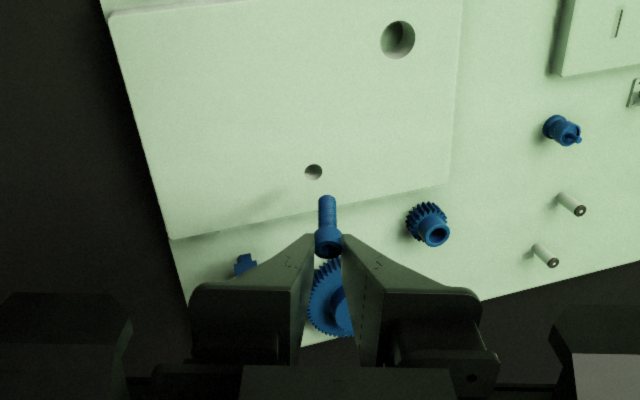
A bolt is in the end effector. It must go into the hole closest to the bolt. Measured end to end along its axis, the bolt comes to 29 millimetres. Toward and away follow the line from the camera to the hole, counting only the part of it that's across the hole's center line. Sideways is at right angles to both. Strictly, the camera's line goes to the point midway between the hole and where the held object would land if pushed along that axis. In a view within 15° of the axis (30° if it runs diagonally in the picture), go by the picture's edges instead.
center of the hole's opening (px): (313, 172)
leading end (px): (327, 200)
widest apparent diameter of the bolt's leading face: 18 px
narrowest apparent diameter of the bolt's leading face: 12 px
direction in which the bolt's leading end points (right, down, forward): [-0.01, -0.72, 0.69]
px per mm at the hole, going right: 2.0
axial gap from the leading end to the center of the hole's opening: 23.6 mm
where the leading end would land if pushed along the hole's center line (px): (314, 177)
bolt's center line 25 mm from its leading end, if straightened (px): (343, 230)
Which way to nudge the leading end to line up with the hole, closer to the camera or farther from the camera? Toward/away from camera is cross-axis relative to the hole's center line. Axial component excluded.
closer
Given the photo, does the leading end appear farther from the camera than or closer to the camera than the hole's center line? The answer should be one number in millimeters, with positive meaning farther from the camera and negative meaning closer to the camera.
2.7
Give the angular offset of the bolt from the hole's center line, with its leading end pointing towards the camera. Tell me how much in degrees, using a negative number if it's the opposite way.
9
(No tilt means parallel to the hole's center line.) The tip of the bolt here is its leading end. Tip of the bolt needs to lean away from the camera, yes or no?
Yes
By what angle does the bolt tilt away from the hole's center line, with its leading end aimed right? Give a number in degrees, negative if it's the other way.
19
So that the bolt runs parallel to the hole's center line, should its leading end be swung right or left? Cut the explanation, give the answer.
left
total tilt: 21 degrees
